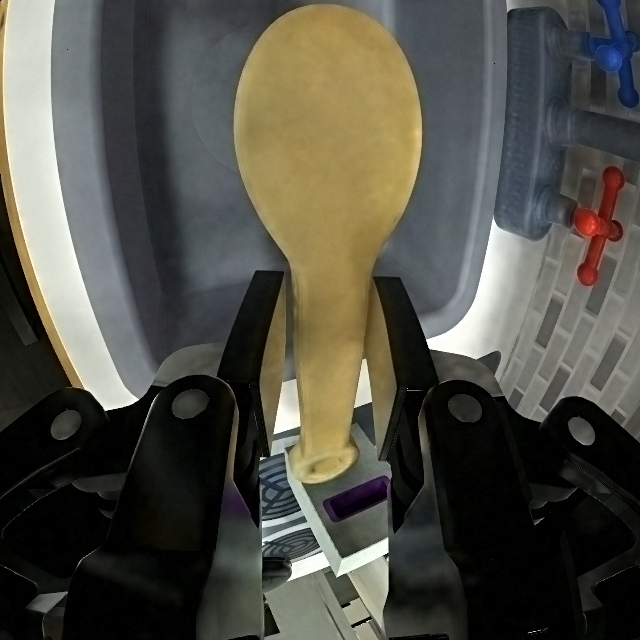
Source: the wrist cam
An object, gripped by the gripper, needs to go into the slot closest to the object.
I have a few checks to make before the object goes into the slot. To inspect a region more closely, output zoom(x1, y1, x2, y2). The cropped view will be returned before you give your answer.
zoom(110, 220, 500, 610)
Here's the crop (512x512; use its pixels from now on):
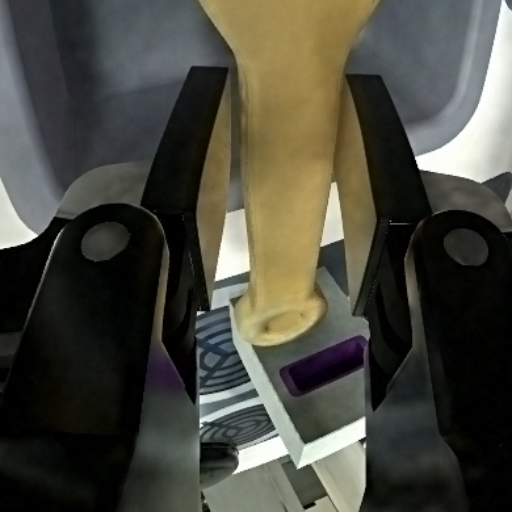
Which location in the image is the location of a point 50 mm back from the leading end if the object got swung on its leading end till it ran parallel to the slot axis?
(284, 234)
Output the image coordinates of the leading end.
(280, 333)
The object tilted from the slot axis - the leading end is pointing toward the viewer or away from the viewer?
Away
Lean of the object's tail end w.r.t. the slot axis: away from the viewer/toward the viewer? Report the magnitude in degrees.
Toward, 2 degrees
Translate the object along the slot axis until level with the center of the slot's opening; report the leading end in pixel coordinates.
(278, 361)
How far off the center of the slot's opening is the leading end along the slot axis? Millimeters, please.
22.3 mm
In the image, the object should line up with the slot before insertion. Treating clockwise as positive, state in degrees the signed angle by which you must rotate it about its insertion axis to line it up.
-7°
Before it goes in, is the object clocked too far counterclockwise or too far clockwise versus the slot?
clockwise
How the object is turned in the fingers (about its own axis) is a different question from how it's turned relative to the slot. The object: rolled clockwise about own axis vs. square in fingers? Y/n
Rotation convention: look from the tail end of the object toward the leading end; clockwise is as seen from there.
No
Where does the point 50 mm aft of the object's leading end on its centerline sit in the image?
(283, 240)
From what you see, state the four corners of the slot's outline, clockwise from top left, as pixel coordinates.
(286, 368), (355, 338), (371, 360), (299, 392)
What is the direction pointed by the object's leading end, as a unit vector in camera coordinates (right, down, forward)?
[-0.01, 0.83, 0.56]
